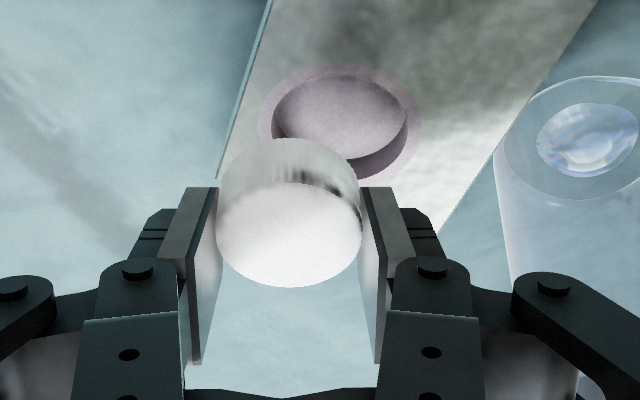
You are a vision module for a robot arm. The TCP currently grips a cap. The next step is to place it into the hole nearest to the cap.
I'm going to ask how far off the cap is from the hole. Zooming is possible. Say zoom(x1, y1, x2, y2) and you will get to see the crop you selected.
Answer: zoom(70, 0, 430, 360)
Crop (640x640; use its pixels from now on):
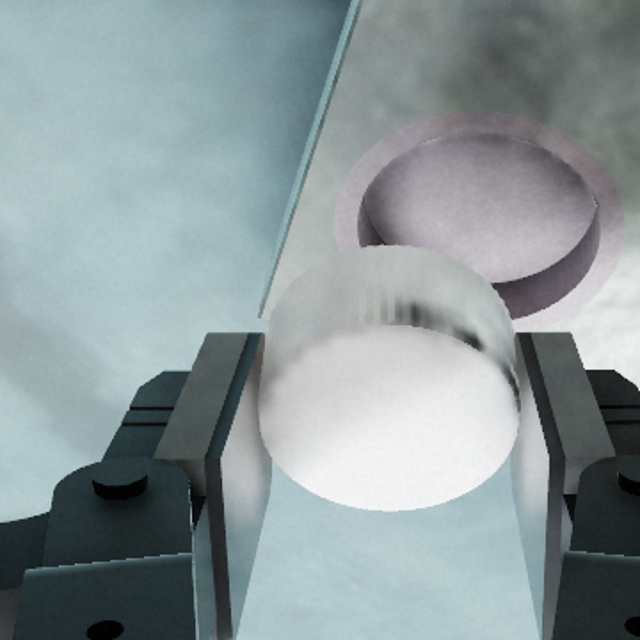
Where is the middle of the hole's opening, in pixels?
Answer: (478, 234)
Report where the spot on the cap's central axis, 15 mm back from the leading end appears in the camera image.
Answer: (389, 420)
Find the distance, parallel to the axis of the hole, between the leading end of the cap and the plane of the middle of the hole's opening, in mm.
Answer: 30.1 mm
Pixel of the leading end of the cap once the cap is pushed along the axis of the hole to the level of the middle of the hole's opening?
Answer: (407, 196)
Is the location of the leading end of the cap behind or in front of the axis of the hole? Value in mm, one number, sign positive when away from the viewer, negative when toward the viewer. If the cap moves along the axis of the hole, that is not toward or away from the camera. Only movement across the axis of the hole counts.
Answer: -6.0
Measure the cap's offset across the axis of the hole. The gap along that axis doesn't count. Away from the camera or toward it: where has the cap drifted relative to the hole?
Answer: Toward it
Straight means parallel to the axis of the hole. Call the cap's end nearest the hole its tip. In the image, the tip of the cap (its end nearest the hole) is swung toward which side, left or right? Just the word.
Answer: left
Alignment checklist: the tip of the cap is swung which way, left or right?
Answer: left
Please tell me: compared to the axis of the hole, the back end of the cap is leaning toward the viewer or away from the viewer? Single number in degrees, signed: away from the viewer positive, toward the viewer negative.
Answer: -4
